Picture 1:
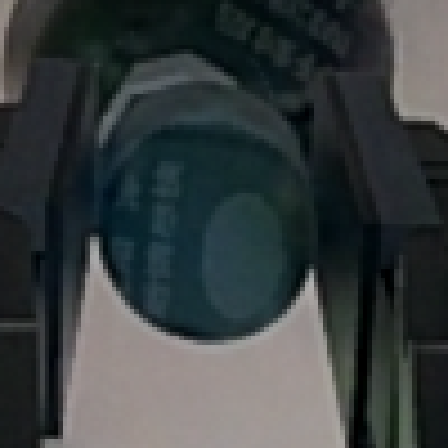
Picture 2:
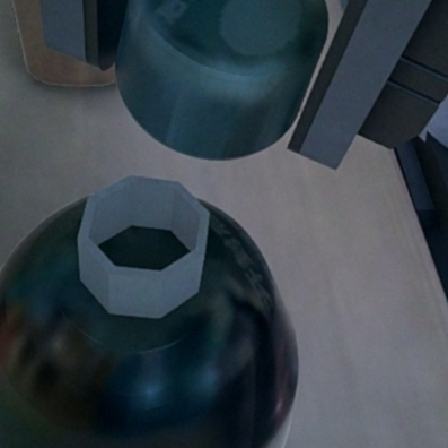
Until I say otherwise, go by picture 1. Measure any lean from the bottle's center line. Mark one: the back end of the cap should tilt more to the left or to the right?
left

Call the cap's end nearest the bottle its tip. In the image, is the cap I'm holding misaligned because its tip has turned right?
No

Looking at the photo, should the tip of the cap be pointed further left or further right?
It should be pointed further right.

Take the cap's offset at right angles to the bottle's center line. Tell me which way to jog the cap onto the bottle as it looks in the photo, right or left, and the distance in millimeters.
Left, 5 millimeters

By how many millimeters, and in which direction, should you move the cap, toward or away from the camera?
6 mm away from the camera

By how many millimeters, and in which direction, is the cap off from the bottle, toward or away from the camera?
6 mm toward the camera
